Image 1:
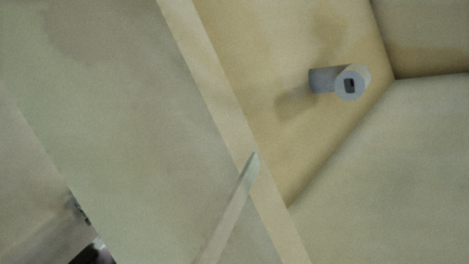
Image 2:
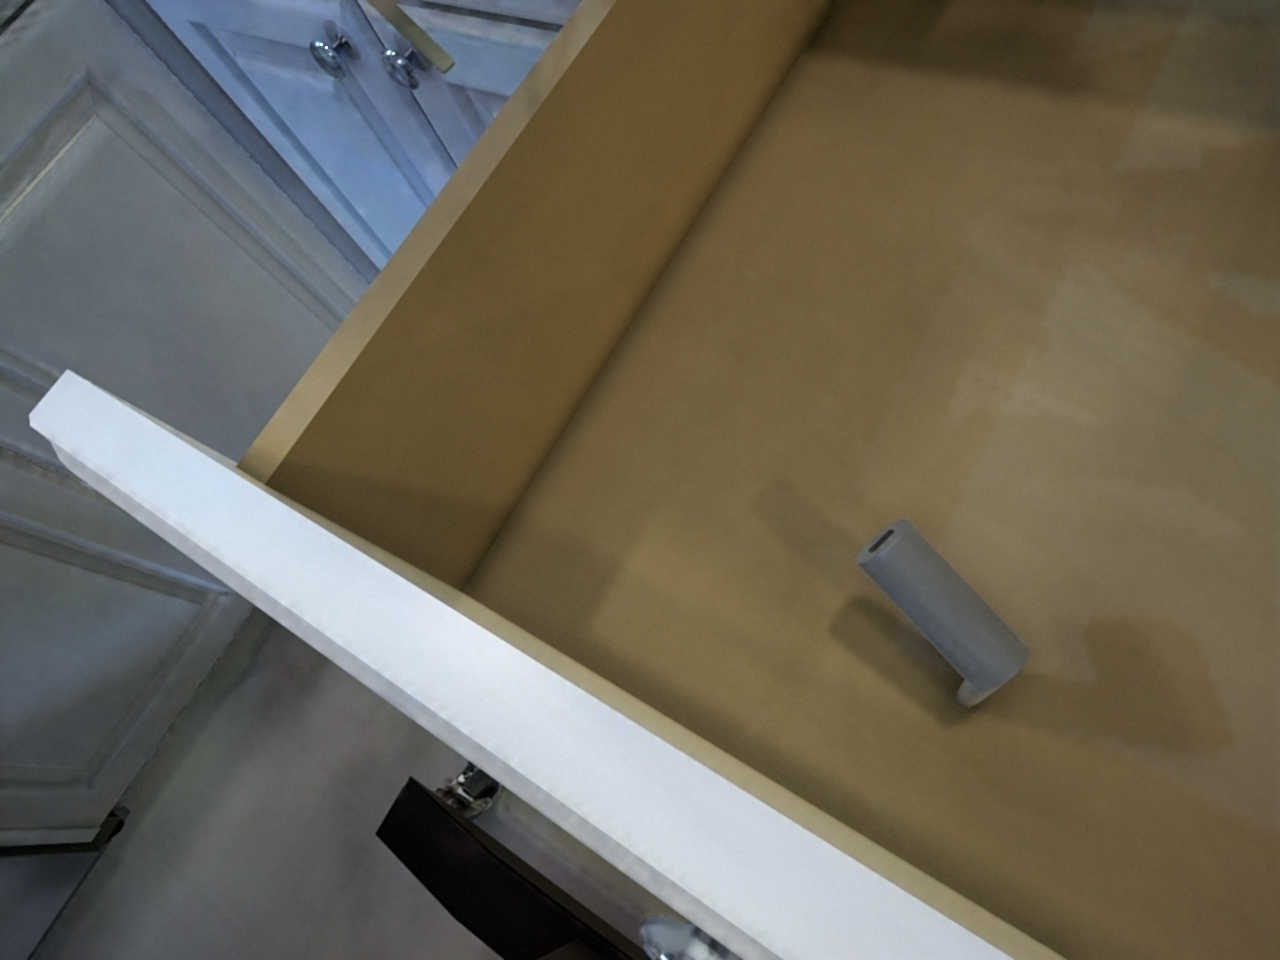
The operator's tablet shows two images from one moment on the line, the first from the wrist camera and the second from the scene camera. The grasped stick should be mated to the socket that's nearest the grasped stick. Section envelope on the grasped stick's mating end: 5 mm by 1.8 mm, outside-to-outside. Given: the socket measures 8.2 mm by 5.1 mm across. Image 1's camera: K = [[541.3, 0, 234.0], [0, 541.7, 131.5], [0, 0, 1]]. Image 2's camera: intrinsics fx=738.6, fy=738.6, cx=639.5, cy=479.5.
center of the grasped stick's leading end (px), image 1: (256, 159)
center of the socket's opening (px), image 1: (349, 85)
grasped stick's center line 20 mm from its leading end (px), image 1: (239, 189)
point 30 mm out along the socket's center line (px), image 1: (341, 94)
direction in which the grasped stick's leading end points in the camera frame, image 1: [0.22, -0.27, 0.94]
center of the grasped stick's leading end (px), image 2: (449, 68)
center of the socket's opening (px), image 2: (881, 541)
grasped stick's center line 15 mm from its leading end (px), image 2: (406, 26)
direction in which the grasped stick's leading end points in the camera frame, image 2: [0.73, 0.69, 0.05]
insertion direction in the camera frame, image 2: [0.68, 0.73, -0.03]
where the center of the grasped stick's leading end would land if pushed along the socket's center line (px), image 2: (886, 530)
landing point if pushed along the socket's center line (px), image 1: (340, 79)

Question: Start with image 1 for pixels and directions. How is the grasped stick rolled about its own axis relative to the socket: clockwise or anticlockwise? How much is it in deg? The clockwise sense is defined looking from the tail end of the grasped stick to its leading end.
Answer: 1° anticlockwise

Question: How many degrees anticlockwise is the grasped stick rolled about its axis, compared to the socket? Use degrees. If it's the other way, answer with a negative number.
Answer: 1

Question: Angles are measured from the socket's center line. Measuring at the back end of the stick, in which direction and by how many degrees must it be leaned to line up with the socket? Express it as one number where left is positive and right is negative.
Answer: +5°

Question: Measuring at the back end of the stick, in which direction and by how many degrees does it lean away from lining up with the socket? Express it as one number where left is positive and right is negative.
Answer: -5°

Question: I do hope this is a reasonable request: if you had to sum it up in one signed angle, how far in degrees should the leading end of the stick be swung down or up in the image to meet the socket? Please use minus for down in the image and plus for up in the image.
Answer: -3°

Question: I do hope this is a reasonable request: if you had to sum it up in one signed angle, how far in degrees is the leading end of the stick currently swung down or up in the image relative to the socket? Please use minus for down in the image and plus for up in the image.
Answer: +3°

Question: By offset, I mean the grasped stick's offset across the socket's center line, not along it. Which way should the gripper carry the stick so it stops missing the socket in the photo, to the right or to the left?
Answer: It should carry it to the right.

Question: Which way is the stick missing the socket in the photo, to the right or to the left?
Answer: It's missing it to the left.

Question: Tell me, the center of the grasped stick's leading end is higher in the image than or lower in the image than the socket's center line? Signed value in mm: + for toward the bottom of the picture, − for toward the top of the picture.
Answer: -3.2

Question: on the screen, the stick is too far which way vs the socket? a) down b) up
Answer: b
